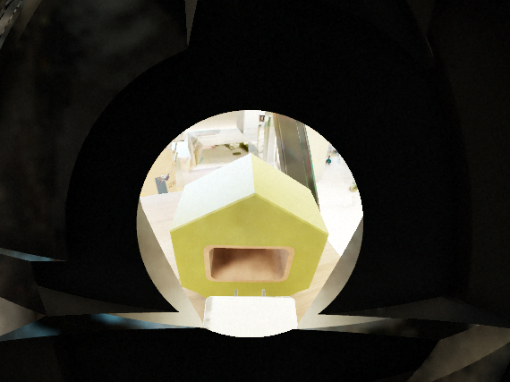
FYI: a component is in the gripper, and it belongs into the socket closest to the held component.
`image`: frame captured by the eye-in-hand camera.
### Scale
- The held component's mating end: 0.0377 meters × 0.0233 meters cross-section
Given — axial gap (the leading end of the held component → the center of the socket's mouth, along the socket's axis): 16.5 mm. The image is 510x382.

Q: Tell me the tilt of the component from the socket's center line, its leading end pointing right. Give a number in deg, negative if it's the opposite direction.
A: 1
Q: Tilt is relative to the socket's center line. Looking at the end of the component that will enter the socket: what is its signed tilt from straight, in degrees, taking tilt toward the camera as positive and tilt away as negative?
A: 4°
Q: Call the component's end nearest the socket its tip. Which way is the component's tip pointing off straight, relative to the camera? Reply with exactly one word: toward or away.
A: toward
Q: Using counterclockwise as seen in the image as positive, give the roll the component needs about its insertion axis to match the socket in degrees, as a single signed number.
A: -2
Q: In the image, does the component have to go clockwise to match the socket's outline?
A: Yes.
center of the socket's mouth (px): (248, 265)
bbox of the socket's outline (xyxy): [208, 247, 290, 280]
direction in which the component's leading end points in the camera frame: [-0.01, -0.63, 0.78]
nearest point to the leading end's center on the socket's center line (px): (249, 291)
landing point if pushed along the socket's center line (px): (248, 266)
